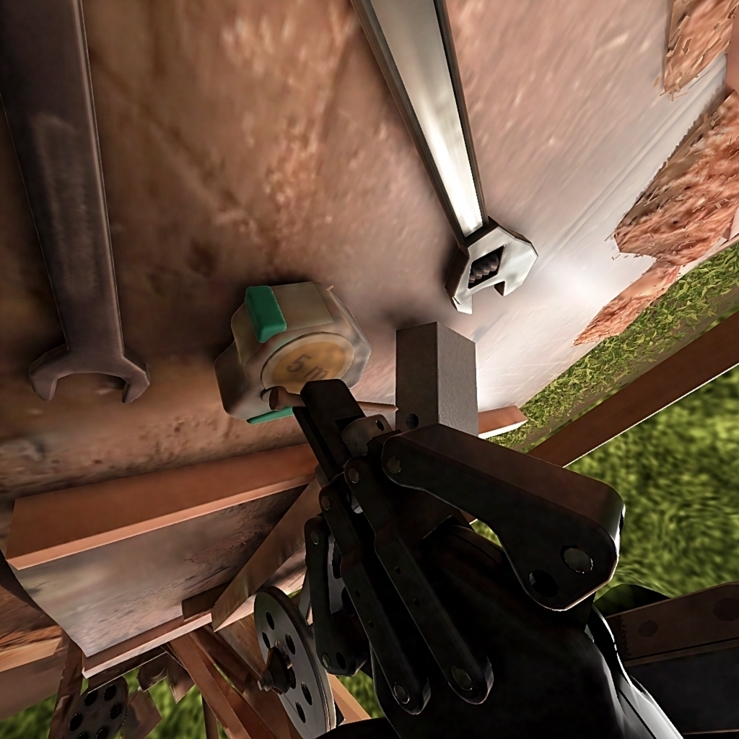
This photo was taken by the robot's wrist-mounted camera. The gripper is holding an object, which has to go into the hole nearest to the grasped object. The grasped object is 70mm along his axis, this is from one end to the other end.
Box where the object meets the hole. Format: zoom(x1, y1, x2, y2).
zoom(340, 340, 440, 440)
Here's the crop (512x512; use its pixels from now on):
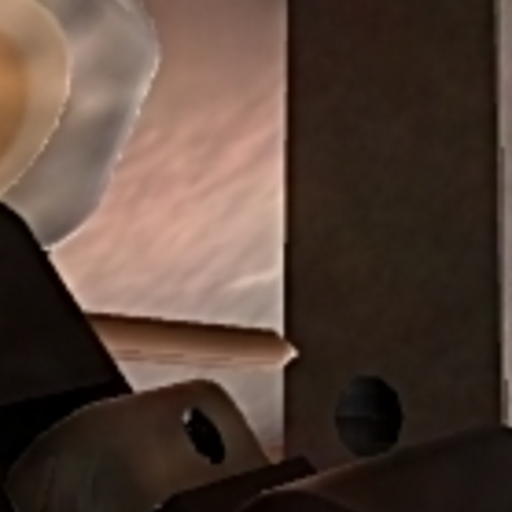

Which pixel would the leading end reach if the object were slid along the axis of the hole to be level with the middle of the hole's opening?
[392, 362]

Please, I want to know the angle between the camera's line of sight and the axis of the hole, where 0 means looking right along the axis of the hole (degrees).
32

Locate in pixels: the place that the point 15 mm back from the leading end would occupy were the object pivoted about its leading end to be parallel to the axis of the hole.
[212, 344]

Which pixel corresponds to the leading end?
[298, 353]

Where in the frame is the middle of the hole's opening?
[368, 416]

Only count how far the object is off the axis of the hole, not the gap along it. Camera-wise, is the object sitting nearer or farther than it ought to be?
nearer

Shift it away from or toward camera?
Away

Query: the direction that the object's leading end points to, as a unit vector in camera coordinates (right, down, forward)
[0.77, 0.14, 0.62]

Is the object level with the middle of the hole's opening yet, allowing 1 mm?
No

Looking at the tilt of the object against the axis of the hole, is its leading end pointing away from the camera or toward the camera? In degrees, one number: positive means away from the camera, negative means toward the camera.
-11

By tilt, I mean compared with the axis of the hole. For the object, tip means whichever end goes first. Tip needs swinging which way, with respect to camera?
Away from the camera.

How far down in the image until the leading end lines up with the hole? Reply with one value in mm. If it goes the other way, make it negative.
+6.5

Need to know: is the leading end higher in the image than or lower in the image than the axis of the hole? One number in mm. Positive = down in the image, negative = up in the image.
-6.5

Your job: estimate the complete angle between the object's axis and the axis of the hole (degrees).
11
